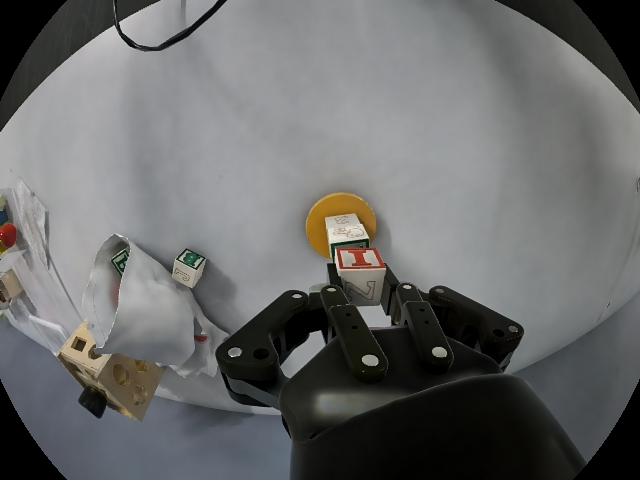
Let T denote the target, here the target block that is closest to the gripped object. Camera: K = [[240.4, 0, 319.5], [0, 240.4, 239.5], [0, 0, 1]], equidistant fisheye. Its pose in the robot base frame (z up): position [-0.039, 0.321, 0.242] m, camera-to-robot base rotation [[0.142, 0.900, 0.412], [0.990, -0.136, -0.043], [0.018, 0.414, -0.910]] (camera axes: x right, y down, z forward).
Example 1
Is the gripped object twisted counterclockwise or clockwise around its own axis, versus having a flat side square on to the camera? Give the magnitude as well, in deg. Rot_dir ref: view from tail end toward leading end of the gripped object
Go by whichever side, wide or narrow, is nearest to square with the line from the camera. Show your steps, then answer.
Across its leading end, its midline runs from [334, 265] to [373, 265]
Square to the camera, that would run from [335, 271] to [373, 259]
So it's rolled about 18° clockwise
Answer: clockwise, 18 degrees
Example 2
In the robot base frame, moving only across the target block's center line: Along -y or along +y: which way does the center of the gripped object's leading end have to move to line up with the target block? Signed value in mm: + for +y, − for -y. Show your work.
Move right ≈ -0.8 mm, along [-0.16, 0.99, 0.00]
Move farther from the camera ≈ -2.4 mm, along [0.99, 0.16, 0.00]
y: -0.8 × 0.99 + -2.4 × 0.16 = -1.2 mm
Answer: -1.2
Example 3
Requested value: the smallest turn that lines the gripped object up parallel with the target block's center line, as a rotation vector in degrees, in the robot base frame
[0, 0, 0]
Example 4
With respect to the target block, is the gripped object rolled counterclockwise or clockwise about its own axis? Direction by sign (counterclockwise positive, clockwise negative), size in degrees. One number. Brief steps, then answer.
Across its leading end, its midline runs from [334, 265] to [373, 265]
Matched to the target block, that would run from [334, 268] to [374, 262]
So it's rolled about 8° clockwise
Answer: -8
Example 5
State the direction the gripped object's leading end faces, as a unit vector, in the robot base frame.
[0.00, 0.00, -1.00]
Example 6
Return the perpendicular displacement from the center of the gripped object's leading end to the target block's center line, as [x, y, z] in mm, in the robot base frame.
[-2.2, -1.1, 0.0]
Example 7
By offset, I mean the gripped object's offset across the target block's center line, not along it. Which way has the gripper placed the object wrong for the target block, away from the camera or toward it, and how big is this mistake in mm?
Away from the camera, 2.4 mm.
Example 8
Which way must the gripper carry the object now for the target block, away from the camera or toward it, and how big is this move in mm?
Toward the camera, 2.4 mm.
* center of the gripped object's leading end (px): [354, 265]
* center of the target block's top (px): [351, 258]
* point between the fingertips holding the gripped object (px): [355, 276]
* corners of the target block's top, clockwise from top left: [329, 243], [369, 237], [371, 271], [334, 276]
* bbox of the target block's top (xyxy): [329, 237, 371, 276]
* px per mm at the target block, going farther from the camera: 1.1
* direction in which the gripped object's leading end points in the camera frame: [-0.02, -0.41, 0.91]
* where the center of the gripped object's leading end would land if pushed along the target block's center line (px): [352, 260]
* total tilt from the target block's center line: 0 degrees
